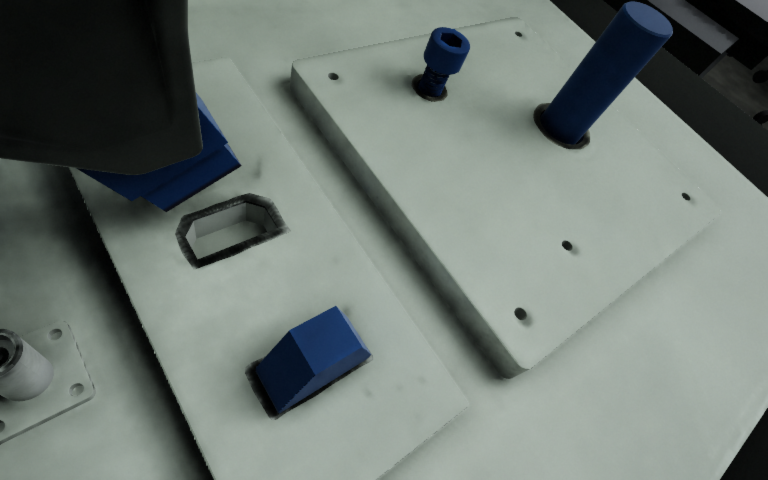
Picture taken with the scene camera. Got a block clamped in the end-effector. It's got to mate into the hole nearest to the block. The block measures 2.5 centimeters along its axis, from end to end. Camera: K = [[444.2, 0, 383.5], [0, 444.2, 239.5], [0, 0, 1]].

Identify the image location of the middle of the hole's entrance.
x=229, y=225
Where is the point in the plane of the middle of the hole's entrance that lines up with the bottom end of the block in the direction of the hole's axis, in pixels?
x=199, y=201
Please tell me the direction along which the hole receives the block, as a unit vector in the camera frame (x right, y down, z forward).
[-0.26, 0.51, 0.82]
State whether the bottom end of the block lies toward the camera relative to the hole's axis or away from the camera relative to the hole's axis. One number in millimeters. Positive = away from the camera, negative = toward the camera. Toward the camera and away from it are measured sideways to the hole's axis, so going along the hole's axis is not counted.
7.2
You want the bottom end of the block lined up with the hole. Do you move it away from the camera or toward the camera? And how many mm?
toward, 7.2 mm
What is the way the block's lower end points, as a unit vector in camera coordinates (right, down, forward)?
[0.09, 0.29, 0.95]
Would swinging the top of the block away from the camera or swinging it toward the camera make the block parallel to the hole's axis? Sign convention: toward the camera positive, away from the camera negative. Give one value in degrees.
-10
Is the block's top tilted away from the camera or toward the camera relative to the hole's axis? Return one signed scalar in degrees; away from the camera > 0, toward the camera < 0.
-10
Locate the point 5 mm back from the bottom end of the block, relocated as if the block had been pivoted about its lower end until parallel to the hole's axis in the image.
x=193, y=157
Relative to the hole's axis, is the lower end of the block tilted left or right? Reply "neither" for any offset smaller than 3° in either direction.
right
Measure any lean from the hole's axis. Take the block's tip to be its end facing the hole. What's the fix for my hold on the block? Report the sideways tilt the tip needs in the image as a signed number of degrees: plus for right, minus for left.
-23°
